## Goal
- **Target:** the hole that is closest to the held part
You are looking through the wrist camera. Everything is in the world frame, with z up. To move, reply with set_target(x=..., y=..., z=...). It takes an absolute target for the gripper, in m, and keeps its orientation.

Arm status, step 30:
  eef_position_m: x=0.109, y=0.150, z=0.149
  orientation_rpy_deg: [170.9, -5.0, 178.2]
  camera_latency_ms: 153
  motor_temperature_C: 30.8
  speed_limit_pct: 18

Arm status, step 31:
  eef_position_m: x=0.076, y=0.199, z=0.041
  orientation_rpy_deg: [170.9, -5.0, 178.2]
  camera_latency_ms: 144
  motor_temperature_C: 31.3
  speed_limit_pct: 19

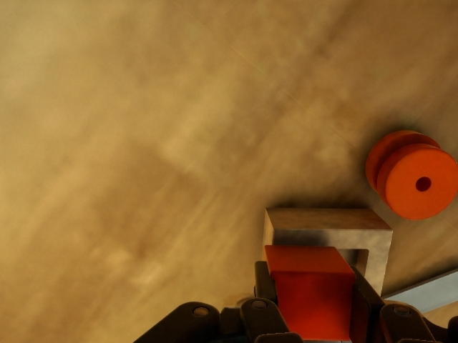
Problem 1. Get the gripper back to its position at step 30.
set_target(x=0.109, y=0.150, z=0.149)
